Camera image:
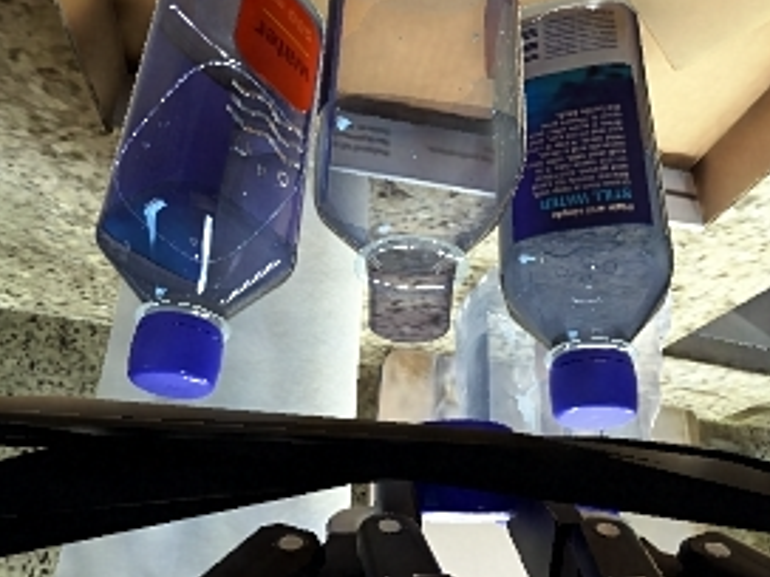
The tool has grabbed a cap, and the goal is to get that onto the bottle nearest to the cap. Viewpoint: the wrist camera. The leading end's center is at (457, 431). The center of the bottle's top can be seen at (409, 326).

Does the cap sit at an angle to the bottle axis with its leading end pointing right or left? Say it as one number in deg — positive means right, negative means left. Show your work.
Leading end at (457, 431)
20 mm back along its center line: (458, 510)
If it were straight, that would be at (457, 509)
The difference has a component of 1.7 px right
At about 4.08 px/mm, that's 1.7 / 4.08 = 0.4 mm
Its back end leans asin(0.4 / 20) = 1° that way, so its leading end points left
Answer: -1
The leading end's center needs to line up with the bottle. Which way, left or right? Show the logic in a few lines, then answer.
Leading end at (457, 431), bottle at (409, 326)
Gap along the axis ≈ 31.3 mm
Pushed straight on, it lands at (457, 322)
Its miss has a component of 47.9 px right
Scale that way ≈ 3.61 px/mm
Offset = 47.9 / 3.61 = 13.3 mm
Answer: Left
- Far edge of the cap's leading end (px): (455, 441)
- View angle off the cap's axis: 78°
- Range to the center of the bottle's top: 18.3 cm
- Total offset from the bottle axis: 13.5 mm
